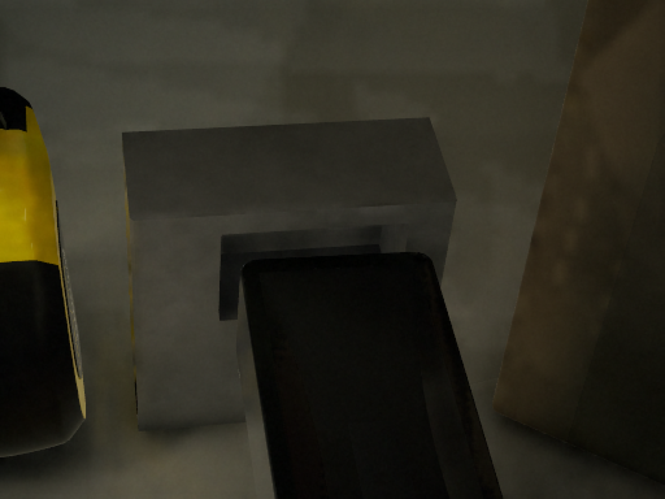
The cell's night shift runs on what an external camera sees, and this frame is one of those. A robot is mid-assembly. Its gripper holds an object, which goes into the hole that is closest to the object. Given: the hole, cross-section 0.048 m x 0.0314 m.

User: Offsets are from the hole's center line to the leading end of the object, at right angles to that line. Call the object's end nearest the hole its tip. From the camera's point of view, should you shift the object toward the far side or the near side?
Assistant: The far side
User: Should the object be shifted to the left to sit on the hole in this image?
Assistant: Yes
